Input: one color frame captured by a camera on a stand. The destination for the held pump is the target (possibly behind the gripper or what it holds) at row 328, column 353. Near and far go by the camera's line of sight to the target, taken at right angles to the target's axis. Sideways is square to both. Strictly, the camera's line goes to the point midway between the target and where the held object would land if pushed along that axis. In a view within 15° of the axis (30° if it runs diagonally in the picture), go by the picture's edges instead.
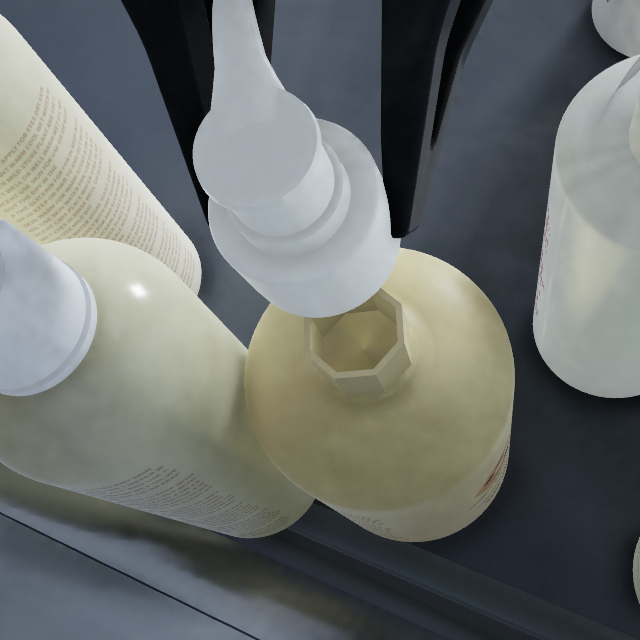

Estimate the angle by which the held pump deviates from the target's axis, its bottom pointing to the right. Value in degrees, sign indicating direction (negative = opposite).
4

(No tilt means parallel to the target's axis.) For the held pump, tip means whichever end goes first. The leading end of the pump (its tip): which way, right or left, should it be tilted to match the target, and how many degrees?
Left, 4°

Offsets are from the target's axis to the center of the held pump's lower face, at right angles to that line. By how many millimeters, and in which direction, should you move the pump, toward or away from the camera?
4.3 mm toward the camera

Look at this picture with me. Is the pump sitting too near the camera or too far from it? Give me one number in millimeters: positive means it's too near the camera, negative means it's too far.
-4.3 mm

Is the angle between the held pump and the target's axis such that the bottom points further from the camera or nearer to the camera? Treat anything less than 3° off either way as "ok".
further

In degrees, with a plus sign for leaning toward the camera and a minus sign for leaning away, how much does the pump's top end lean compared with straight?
+5°
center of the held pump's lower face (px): x=320, y=239
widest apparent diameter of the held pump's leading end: 161 px
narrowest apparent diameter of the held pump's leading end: 148 px
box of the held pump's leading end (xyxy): [243, 164, 400, 317]
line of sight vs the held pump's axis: 23°
